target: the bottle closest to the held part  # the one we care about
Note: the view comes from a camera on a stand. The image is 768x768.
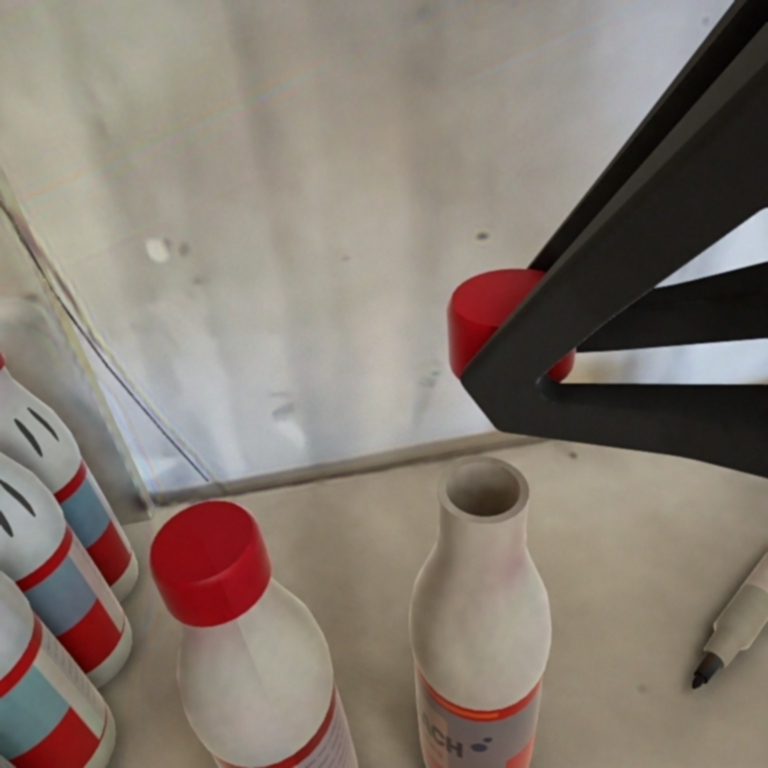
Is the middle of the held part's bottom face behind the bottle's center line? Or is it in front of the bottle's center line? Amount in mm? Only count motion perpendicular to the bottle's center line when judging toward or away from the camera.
5.0 mm behind
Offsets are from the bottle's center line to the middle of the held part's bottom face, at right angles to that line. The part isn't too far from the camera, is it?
Yes, it is.
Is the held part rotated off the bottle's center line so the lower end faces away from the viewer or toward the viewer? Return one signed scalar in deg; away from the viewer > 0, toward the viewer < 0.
+1
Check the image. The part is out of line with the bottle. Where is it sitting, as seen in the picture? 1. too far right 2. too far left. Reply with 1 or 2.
1
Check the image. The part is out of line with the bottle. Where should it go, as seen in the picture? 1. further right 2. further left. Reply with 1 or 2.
2
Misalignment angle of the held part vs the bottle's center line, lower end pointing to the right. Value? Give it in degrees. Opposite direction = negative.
+3
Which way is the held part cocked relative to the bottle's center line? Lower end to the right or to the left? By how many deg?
3° right
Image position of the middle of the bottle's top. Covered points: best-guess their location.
(482, 488)
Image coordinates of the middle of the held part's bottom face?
(510, 357)
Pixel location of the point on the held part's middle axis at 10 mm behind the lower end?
(510, 315)
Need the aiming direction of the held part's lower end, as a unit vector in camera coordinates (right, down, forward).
[0.13, 0.79, 0.60]
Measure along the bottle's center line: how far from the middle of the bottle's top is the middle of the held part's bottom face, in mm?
33.6 mm
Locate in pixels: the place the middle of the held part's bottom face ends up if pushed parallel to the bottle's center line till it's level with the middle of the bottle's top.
(503, 474)
